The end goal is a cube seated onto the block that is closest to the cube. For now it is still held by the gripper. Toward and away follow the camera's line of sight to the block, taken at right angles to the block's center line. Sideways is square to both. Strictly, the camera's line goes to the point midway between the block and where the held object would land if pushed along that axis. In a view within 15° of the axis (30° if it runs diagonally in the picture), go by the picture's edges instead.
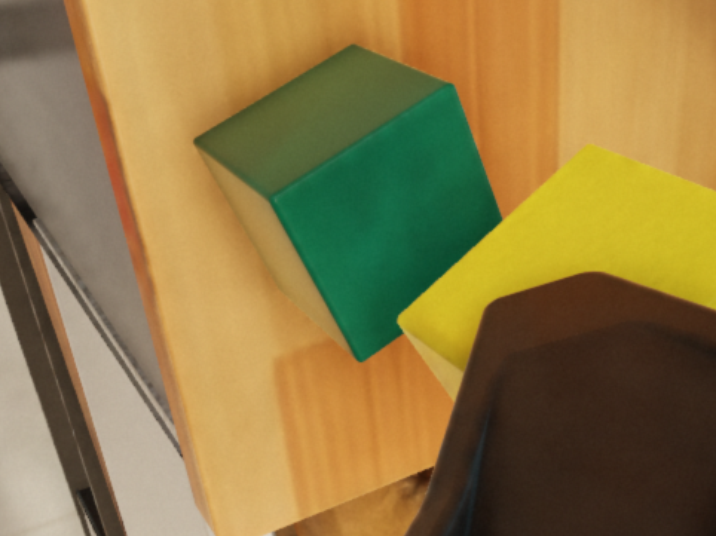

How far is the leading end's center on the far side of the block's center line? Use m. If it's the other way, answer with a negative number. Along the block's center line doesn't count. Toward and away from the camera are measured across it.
0.0031
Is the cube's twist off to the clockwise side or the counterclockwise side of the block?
counterclockwise
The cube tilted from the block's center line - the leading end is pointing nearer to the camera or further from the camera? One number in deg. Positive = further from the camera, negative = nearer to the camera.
-1
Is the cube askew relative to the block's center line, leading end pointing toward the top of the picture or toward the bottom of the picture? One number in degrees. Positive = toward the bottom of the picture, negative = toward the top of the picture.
1
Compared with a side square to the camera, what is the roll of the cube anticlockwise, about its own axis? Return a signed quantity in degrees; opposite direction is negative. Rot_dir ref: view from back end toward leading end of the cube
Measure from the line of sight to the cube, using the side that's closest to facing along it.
-22
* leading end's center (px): [541, 315]
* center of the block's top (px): [406, 230]
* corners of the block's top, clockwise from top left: [268, 196], [457, 80], [519, 257], [360, 367]
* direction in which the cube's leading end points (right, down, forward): [-0.58, -0.43, 0.69]
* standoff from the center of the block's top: 0.0278 m
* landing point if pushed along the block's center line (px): [422, 239]
